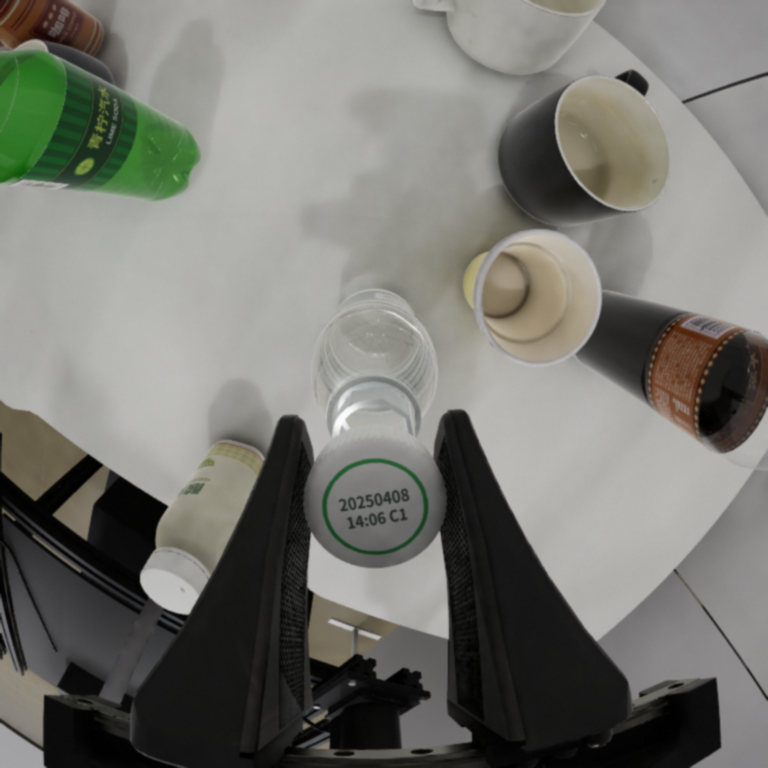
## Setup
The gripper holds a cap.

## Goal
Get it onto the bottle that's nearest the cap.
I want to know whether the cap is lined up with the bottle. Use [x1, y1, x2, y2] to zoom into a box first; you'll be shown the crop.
[230, 380, 470, 620]
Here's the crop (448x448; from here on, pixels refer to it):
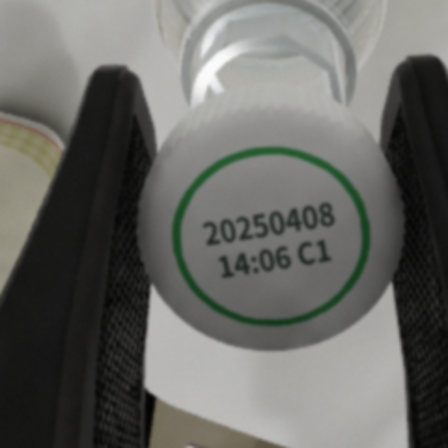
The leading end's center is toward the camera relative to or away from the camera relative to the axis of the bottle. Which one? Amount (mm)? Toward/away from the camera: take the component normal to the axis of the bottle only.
0.5 mm toward
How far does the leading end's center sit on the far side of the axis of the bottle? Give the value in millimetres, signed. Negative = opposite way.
-0.5
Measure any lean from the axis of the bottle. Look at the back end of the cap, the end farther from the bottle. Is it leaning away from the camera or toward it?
Toward it
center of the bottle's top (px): x=268, y=108
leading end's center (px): x=270, y=198
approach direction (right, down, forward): [-0.02, -0.32, 0.95]
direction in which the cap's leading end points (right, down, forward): [-0.03, -0.09, 1.00]
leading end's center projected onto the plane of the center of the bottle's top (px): x=269, y=106
